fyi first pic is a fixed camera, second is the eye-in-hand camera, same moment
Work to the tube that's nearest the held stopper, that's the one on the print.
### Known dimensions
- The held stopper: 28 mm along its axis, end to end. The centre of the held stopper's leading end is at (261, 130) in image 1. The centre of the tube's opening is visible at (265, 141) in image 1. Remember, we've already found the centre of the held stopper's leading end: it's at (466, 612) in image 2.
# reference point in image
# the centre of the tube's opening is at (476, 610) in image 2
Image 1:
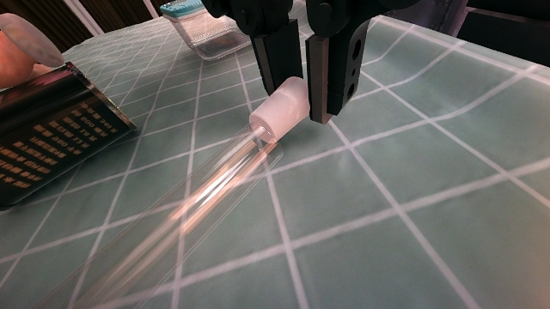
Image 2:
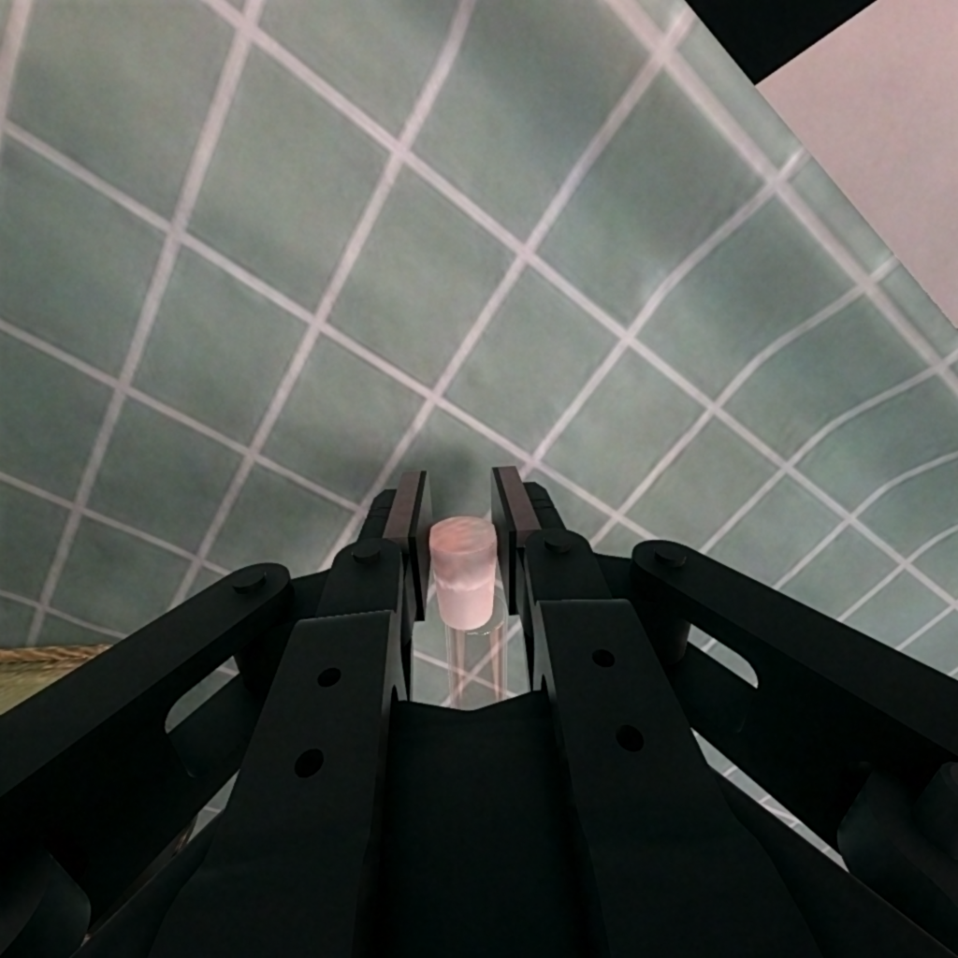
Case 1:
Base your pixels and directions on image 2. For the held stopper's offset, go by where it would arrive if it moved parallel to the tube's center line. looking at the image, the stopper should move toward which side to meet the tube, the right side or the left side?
the right side

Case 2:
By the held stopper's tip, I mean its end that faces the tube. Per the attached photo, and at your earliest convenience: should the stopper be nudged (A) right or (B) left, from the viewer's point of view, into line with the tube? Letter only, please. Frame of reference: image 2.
A

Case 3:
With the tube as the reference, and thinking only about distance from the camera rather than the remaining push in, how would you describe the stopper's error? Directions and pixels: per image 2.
Closer to the camera than the target
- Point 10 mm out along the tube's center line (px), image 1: (279, 127)
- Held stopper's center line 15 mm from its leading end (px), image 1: (283, 110)
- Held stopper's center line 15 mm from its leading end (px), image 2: (464, 571)
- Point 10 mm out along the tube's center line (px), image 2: (475, 584)
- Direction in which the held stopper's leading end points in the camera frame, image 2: [0.02, 0.91, 0.41]
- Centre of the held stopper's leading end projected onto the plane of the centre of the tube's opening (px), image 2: (466, 617)
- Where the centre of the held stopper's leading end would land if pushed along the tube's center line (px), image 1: (258, 133)
